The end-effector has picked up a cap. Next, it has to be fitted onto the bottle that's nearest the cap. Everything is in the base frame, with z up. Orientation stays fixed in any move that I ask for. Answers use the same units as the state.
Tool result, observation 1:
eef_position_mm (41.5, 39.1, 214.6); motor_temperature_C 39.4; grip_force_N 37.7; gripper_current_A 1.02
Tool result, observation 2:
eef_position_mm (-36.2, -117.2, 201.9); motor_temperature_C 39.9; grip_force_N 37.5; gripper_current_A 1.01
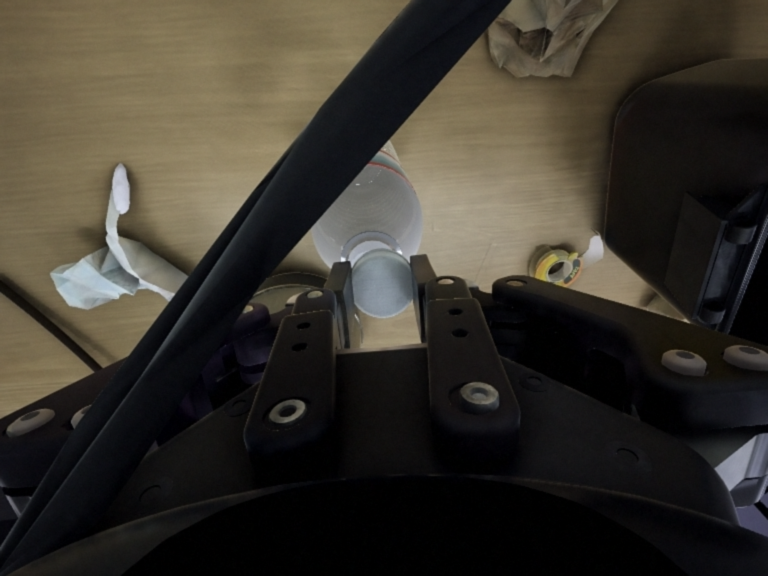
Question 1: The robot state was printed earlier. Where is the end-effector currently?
(-36.2, -117.2, 201.9)

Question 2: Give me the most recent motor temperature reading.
39.9 C
